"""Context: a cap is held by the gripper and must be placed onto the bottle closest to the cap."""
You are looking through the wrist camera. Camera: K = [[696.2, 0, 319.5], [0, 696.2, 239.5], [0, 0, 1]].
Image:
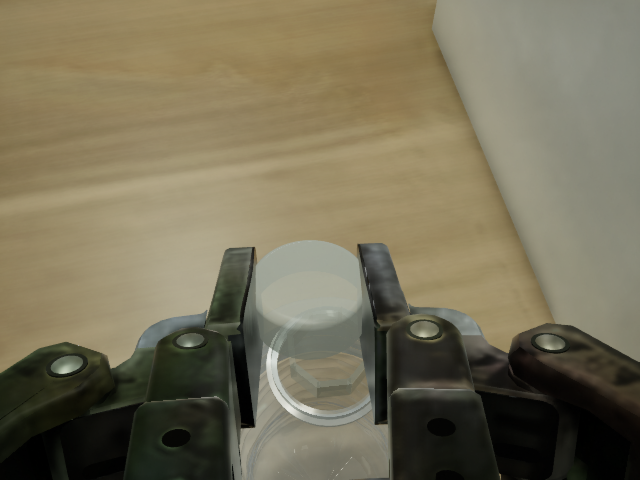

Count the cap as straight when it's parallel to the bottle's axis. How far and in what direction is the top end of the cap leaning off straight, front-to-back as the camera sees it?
16.0° away from the camera
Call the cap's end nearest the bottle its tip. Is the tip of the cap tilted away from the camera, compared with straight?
No
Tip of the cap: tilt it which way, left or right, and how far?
2.0° to the left
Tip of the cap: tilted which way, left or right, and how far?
2.0° to the right
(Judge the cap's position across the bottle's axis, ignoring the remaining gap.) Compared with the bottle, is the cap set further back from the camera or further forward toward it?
Further back
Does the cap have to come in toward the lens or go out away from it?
in
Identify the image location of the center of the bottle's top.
(329, 345)
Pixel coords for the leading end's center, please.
(310, 312)
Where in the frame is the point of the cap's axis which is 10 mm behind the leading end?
(308, 282)
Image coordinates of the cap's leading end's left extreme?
(253, 313)
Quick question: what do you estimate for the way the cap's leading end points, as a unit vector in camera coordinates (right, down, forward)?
[0.03, 0.72, 0.70]
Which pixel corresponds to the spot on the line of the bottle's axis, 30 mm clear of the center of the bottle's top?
(332, 288)
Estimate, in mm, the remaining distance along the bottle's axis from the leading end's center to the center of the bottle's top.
7.4 mm
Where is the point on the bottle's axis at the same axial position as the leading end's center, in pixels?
(330, 333)
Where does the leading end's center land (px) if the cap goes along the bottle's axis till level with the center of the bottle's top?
(310, 325)
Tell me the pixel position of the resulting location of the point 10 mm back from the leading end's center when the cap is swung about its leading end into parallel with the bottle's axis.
(310, 293)
